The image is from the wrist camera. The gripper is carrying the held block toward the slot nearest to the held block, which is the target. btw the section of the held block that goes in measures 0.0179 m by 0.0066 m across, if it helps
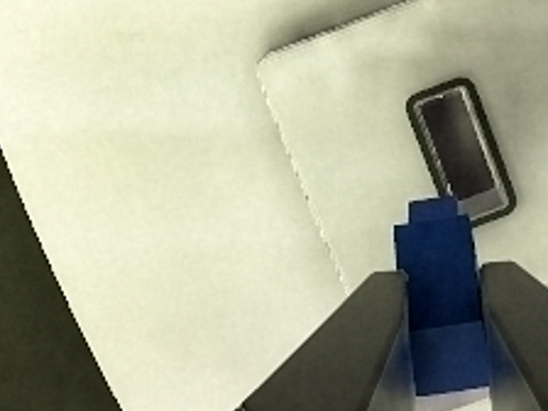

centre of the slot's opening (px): (462, 155)
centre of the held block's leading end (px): (443, 254)
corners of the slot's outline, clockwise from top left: (416, 105), (463, 87), (506, 204), (461, 221)
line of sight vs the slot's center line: 13°
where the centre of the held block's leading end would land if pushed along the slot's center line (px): (437, 228)
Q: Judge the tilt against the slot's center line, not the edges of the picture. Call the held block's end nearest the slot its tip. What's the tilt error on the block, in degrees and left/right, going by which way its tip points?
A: 5° right
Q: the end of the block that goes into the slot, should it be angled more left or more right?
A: left
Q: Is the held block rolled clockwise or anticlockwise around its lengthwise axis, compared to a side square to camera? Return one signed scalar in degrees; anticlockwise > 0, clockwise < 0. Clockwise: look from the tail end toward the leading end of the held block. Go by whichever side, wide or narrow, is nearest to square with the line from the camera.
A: 7
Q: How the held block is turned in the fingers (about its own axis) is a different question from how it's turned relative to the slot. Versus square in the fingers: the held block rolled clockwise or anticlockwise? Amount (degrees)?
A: 6° anticlockwise
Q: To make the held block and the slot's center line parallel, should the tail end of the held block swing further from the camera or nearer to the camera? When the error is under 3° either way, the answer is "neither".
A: nearer
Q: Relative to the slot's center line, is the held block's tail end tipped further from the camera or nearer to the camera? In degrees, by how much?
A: 9° further
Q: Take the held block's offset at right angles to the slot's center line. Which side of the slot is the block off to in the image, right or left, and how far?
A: Left, 6.9 mm
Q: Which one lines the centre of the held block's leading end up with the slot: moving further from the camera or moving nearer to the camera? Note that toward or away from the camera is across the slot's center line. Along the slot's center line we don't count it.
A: nearer
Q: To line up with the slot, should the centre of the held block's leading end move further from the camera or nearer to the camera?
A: nearer
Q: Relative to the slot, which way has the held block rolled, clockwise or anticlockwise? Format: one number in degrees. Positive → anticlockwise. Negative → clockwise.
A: -10
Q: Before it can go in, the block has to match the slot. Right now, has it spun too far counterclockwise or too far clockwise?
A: clockwise
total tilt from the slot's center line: 10°
